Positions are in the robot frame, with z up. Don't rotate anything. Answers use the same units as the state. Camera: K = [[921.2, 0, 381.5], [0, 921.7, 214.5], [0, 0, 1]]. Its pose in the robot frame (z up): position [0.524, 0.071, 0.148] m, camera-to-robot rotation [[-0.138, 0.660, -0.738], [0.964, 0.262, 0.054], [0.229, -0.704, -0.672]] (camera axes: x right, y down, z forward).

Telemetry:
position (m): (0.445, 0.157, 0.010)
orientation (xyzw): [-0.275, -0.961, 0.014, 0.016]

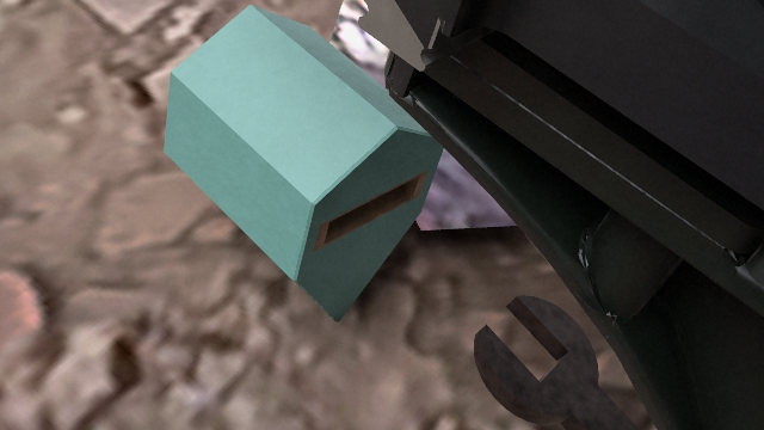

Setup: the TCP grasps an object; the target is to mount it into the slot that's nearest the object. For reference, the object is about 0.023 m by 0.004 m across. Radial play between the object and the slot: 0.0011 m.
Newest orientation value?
[-0.275, -0.961, 0.014, 0.016]
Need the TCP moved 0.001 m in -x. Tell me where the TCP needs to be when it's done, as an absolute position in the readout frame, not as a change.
(0.444, 0.157, 0.010)
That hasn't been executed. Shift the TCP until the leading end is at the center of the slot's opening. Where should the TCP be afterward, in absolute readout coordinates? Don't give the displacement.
(0.421, 0.132, 0.005)
